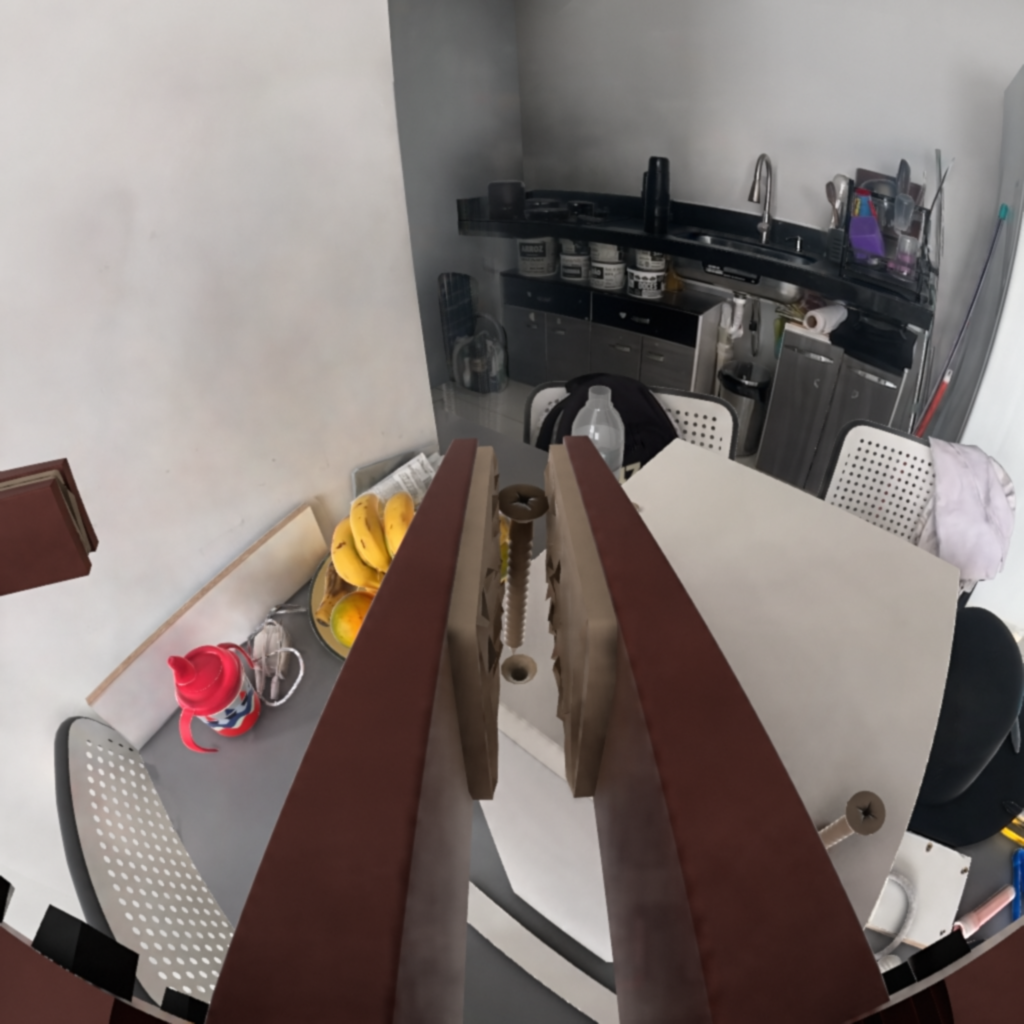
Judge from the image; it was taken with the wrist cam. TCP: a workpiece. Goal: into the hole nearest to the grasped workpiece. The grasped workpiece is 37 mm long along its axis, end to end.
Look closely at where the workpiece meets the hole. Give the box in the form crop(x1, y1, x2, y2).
crop(370, 530, 640, 800)
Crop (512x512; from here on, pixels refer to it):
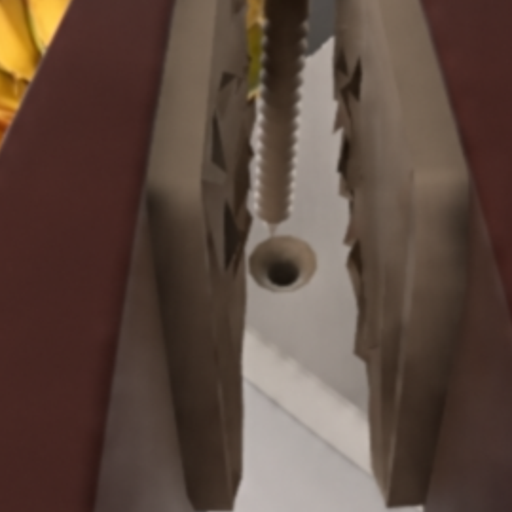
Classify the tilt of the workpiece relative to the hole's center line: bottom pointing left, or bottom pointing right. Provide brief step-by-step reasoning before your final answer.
Bottom at (271, 236)
30 mm back along its center line: (286, 11)
If it were straight, that would be at (252, 9)
The difference has a component of 34.0 px right
At about 13.39 px/mm, that's 34.0 / 13.39 = 2.5 mm
Its rear end leans asin(2.5 / 30) = 5° that way, so its bottom points left
Answer: left
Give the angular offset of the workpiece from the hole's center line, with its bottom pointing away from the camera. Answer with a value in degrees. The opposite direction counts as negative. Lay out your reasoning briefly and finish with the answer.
Bottom at (271, 236)
30 mm back along its center line: (286, 11)
If it were straight, that would be at (252, 9)
The difference has a component of 3.5 px closer to the camera
At about 8.98 px/mm, that's 3.5 / 8.98 = 0.4 mm
Its rear end leans asin(0.4 / 30) = 1° that way, so its bottom points farther from the camera
Answer: 1
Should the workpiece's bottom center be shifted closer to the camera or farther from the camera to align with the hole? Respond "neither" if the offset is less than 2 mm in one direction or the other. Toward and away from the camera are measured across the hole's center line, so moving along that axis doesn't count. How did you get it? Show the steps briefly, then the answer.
Bottom at (271, 236), hole at (282, 263)
Gap along the axis ≈ 13.0 mm
Pushed straight in, it lands at (277, 303)
Its miss has a component of 39.3 px closer to the camera
Scale that way ≈ 7.66 px/mm
Offset = 39.3 / 7.66 = 5.1 mm
Answer: farther
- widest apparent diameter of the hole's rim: 58 px
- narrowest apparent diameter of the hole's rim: 48 px
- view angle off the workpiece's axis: 34°
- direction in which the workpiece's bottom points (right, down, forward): [-0.04, 0.77, 0.64]
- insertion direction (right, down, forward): [0.05, 0.77, 0.64]
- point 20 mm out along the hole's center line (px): (274, 150)
